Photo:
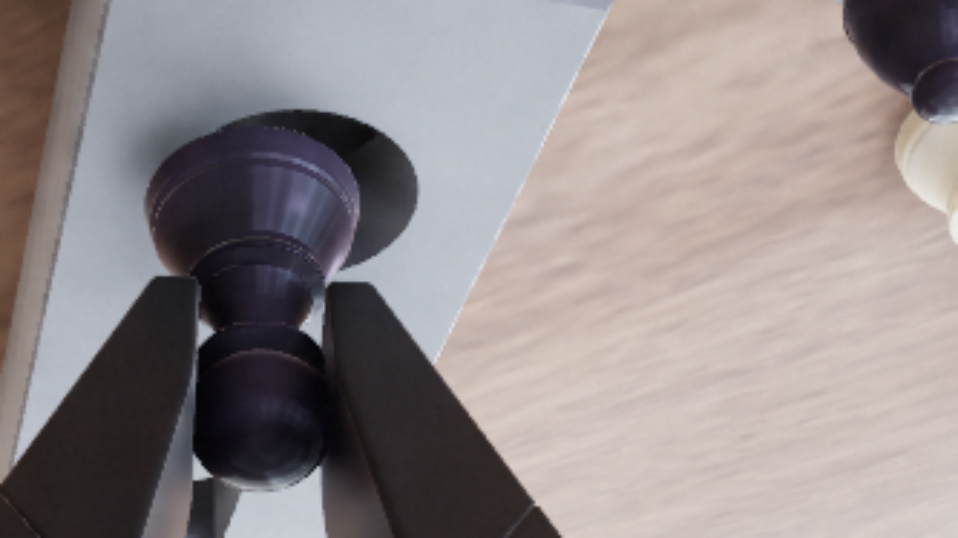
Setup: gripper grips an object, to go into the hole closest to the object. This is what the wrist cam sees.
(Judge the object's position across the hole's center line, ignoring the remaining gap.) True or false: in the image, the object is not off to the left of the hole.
False

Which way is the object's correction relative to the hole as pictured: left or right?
Right

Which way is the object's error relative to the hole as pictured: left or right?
Left

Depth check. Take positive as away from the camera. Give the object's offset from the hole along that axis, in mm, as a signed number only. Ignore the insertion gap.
-3.4

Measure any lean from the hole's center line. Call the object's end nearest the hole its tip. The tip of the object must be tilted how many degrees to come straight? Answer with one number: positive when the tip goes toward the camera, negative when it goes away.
+4°
